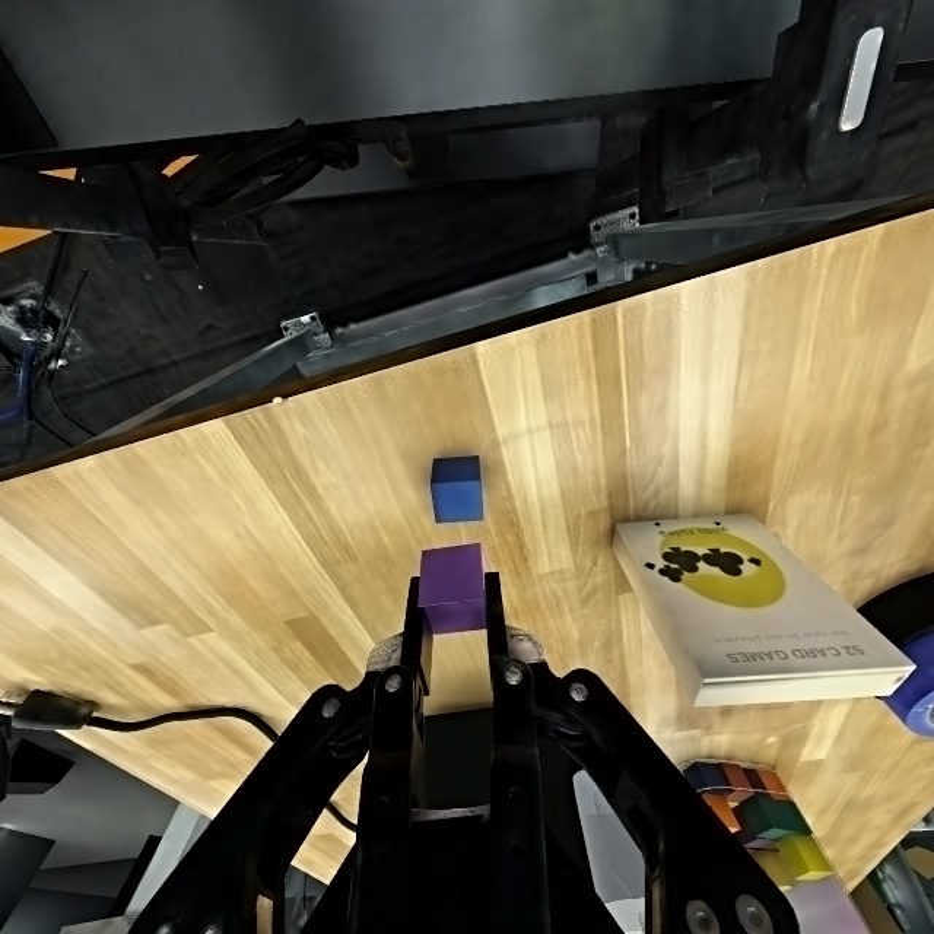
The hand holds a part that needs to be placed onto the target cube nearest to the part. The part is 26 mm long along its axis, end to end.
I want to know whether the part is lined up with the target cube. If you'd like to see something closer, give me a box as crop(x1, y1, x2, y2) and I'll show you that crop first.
crop(340, 440, 550, 650)
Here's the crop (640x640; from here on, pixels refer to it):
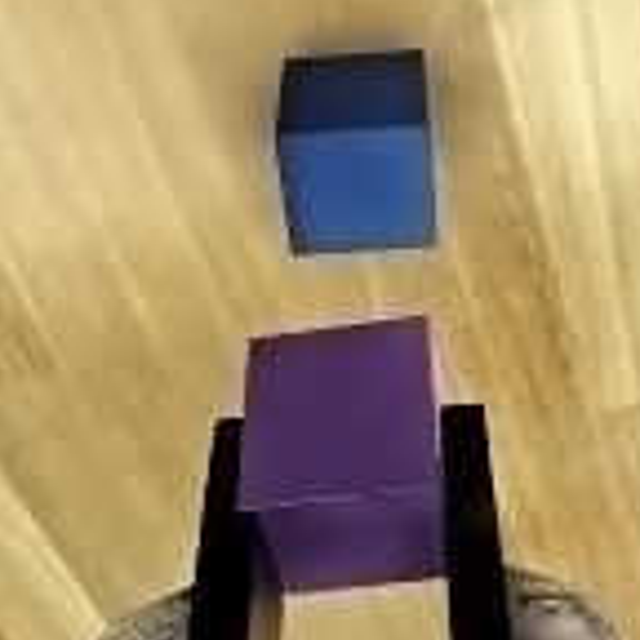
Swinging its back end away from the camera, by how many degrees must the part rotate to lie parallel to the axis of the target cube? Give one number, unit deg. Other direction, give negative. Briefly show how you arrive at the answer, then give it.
Leading end at (355, 375)
20 mm back along its center line: (356, 505)
If it were straight, that would be at (354, 487)
The difference has a component of 20.9 px further from the camera
At about 5.08 px/mm, that's 20.9 / 5.08 = 4.1 mm
Its back end leans asin(4.1 / 20) = 12° that way, so its leading end points nearer to the camera
=> -12
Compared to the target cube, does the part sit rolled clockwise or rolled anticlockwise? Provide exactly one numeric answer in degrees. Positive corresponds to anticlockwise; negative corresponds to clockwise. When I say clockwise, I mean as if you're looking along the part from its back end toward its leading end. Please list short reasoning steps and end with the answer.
Across its leading end, its midline runs from (270, 386) to (441, 363)
Matched to the target cube, that would run from (268, 380) to (442, 369)
So it's rolled about 7° anticlockwise
=> 7
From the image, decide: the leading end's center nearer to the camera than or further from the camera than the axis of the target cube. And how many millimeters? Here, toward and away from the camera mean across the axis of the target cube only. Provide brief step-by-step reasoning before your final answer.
Leading end at (355, 375), target cube at (358, 194)
Gap along the axis ≈ 32.5 mm
Pushed straight on, it lands at (357, 235)
Its miss has a component of 40.9 px further from the camera
Scale that way ≈ 4.73 px/mm
Offset = 40.9 / 4.73 = 8.6 mm
=> 8.6 mm further
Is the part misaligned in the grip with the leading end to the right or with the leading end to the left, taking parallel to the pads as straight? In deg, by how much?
0 degrees
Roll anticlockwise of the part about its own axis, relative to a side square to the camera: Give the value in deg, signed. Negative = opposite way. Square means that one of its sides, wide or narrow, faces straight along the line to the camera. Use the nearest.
12
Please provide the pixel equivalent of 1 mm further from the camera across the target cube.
4.8
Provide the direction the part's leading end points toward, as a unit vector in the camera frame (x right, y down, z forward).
[-0.03, -0.68, 0.73]
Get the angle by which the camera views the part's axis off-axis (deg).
57
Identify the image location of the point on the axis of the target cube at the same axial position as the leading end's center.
(357, 330)
